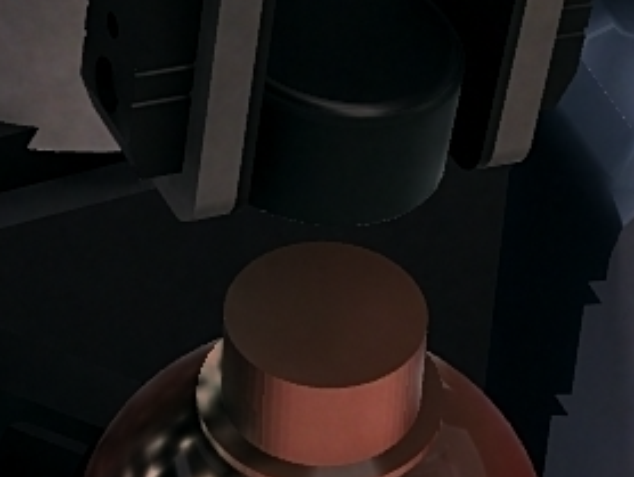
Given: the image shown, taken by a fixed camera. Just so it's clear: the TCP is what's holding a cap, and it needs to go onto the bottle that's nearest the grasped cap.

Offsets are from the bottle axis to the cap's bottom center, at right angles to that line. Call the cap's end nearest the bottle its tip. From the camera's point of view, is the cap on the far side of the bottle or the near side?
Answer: The far side
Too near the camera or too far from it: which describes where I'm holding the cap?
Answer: Too far from it.
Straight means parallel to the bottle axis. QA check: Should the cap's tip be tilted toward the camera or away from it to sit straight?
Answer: The tip should be tilted 5.0° away from the camera.
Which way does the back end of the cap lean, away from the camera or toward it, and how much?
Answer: Away from the camera, 5.0 degrees.
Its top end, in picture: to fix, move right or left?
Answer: left
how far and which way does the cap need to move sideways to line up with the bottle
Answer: 2.4 mm right
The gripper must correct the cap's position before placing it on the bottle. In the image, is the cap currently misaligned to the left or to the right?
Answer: To the left
